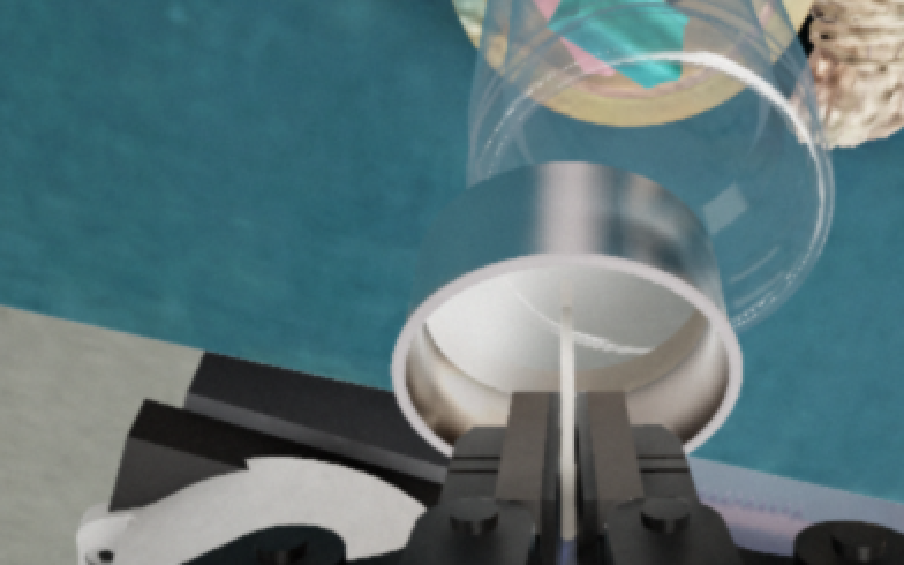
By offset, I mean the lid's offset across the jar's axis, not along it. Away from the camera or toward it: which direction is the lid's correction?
Toward the camera.

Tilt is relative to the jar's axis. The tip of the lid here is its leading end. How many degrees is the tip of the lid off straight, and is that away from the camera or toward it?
10°, toward the camera

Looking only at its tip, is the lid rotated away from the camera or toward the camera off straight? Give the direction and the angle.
Toward the camera, 10°

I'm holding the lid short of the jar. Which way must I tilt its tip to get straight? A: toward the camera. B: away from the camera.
B

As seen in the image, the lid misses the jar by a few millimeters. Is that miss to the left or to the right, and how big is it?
To the left, 14.4 mm
